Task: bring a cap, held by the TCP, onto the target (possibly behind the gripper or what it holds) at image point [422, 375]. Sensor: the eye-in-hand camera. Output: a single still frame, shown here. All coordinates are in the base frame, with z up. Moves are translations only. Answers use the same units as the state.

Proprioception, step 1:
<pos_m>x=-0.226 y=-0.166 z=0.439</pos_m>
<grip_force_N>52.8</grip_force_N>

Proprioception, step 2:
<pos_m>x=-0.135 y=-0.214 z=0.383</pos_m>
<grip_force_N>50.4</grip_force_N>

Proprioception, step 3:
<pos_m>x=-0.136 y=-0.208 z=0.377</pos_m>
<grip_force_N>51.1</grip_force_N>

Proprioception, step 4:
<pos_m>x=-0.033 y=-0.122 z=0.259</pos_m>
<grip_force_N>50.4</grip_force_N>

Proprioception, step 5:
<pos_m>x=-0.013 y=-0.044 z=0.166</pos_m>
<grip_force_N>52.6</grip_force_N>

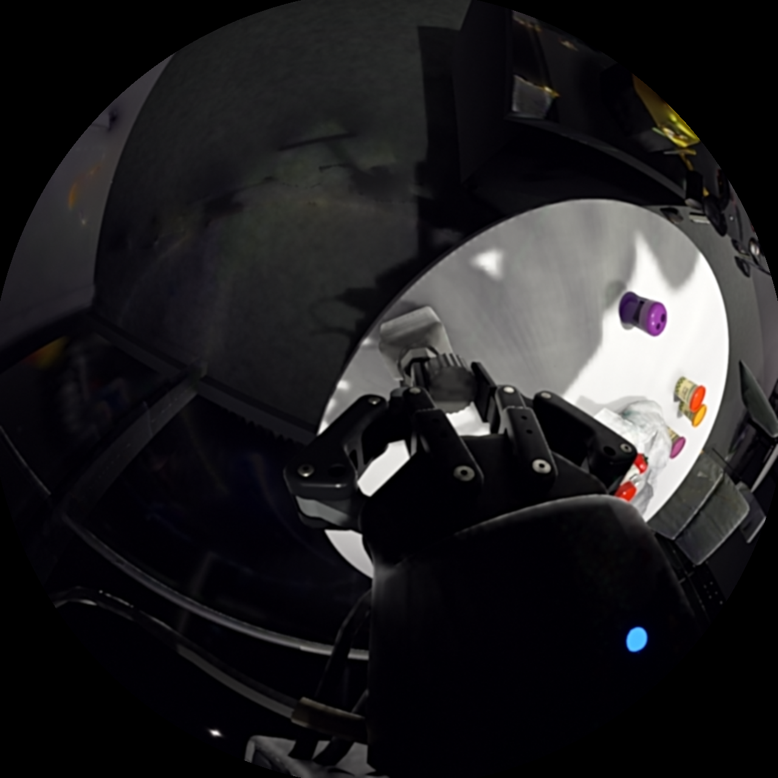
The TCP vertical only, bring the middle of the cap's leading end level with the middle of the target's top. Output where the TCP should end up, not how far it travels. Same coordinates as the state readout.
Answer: x=-0.013 y=-0.044 z=0.157
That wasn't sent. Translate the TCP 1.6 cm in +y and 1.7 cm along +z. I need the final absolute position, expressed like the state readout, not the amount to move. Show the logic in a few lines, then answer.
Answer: Now at x=-0.013 y=-0.044 z=0.166
Move by x=0.000 y=0.016 z=0.017
x: -0.013 + 0.000 = -0.013
y: -0.044 + 0.016 = -0.028
z: 0.166 + 0.017 = 0.183
=> x=-0.013 y=-0.028 z=0.183
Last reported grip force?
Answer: 52.6 N
